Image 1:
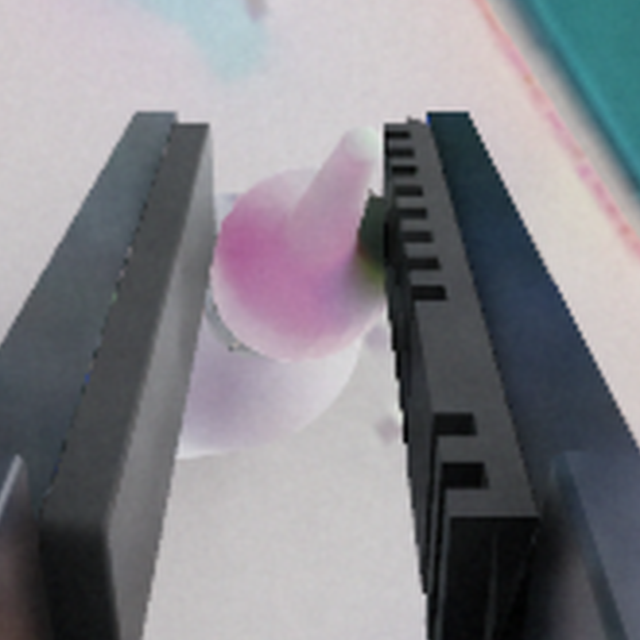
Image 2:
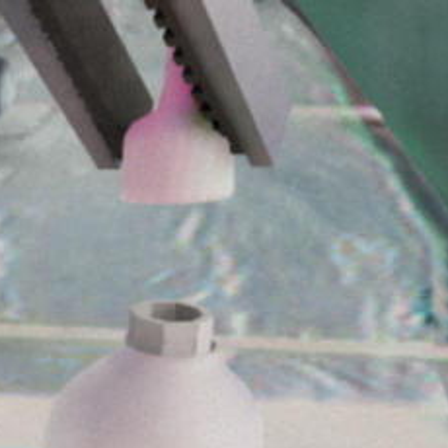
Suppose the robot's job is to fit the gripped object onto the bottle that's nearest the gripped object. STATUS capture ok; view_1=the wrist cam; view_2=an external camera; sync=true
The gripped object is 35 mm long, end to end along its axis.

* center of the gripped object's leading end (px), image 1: (295, 279)
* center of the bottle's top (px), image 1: (266, 292)
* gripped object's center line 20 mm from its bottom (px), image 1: (324, 213)
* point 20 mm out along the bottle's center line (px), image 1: (299, 252)
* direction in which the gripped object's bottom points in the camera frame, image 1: [-0.14, 0.22, 0.96]
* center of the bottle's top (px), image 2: (171, 311)
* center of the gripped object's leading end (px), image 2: (175, 200)
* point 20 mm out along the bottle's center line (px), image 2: (182, 184)
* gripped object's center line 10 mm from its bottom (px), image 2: (178, 133)
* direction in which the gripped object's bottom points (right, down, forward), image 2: [-0.03, 0.97, 0.22]
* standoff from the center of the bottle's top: 18 mm
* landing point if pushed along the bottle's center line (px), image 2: (165, 315)
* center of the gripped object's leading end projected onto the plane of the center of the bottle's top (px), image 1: (266, 312)

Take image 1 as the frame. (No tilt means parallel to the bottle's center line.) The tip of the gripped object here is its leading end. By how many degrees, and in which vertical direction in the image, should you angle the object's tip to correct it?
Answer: 3° up

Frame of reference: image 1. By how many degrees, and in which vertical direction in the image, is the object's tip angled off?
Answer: 3° down

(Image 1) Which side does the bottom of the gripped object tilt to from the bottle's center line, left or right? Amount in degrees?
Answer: 4 degrees right

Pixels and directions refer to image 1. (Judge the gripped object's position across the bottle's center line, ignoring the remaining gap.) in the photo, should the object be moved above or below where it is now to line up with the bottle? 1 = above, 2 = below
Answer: 1

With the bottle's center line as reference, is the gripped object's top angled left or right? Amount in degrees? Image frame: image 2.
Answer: 2 degrees left
